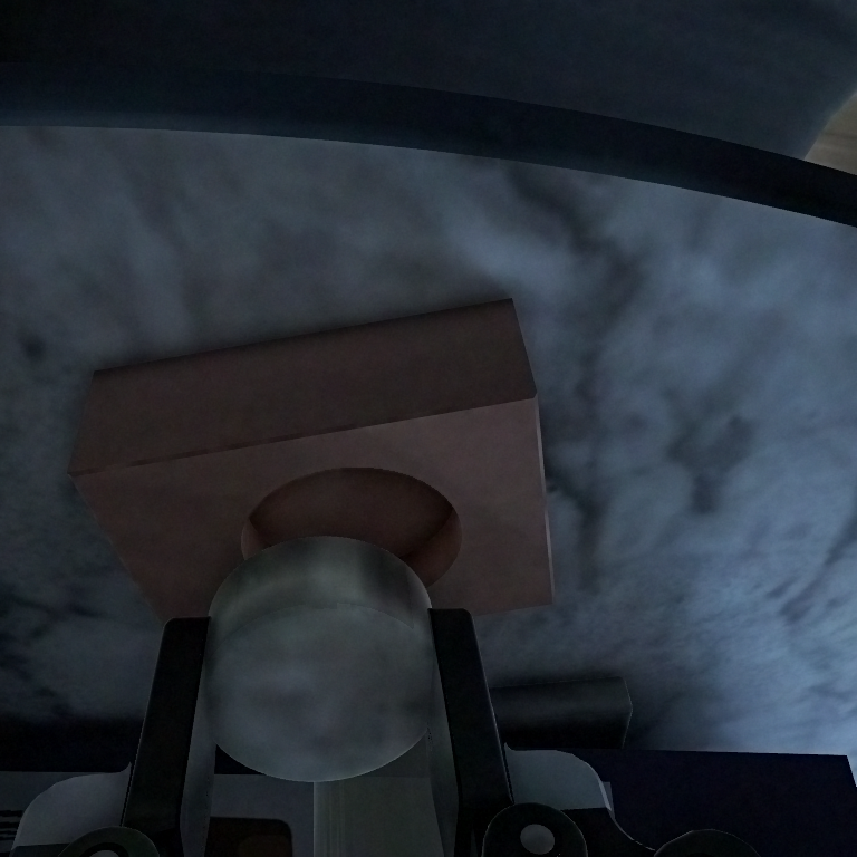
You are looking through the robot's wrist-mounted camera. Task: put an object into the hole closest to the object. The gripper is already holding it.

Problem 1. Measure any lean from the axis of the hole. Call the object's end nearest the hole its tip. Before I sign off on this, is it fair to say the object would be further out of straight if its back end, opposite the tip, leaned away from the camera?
No

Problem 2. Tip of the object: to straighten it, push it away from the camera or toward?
Toward

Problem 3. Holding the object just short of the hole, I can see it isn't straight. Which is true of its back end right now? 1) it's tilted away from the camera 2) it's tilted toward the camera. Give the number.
2

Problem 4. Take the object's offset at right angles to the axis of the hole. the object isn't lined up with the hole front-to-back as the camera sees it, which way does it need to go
forward, toward the camera

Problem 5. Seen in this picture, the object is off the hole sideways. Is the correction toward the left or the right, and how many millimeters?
Toward the right, 5.5 mm

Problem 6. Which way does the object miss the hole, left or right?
left
